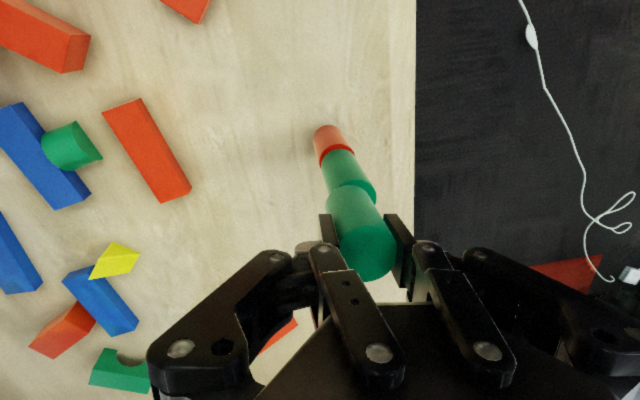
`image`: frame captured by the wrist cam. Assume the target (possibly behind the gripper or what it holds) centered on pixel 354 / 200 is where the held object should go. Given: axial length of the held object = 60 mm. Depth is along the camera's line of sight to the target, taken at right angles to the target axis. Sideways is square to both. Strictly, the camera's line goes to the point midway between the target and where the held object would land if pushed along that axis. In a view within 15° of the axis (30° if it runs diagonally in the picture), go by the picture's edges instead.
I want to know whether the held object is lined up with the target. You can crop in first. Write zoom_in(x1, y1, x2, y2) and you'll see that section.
zoom_in(260, 150, 440, 330)
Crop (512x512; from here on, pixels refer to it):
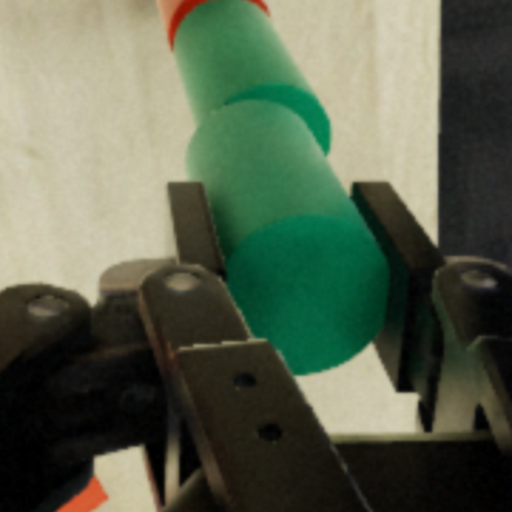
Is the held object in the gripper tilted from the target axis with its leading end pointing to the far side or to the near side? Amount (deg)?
7 degrees to the far side
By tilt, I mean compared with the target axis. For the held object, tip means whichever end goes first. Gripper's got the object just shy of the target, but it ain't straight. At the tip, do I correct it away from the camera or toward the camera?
Toward
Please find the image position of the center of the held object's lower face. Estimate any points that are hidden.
(250, 162)
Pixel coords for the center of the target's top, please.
(268, 144)
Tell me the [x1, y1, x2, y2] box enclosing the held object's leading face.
[184, 98, 316, 222]
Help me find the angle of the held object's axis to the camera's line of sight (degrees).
23
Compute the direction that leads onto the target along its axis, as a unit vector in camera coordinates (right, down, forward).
[-0.11, -0.46, 0.88]
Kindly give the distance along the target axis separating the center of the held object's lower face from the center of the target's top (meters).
0.0039
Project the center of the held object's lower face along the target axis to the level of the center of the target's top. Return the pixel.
(247, 153)
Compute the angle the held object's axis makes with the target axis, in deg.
7
